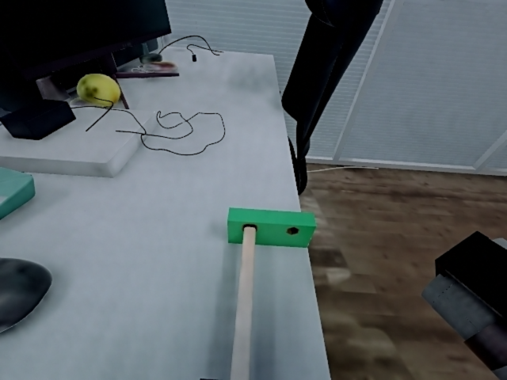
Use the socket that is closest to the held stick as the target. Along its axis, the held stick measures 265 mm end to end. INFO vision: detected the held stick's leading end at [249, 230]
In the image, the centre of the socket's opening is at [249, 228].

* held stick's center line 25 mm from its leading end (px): [248, 249]
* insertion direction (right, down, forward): [0.03, -0.68, 0.74]
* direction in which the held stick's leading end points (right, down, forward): [0.04, -0.68, 0.73]
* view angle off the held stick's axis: 54°
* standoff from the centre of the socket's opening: 0.8 mm
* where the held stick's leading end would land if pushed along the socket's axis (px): [249, 229]
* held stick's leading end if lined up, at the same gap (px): [249, 228]

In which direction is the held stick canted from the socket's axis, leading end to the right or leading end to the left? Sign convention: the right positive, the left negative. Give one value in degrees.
+1

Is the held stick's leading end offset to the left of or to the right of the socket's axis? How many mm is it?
0.1 mm right

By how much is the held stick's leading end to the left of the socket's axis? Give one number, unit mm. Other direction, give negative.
-0.1

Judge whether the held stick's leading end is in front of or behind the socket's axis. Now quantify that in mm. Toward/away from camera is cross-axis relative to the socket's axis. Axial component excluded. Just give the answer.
2.4 mm behind
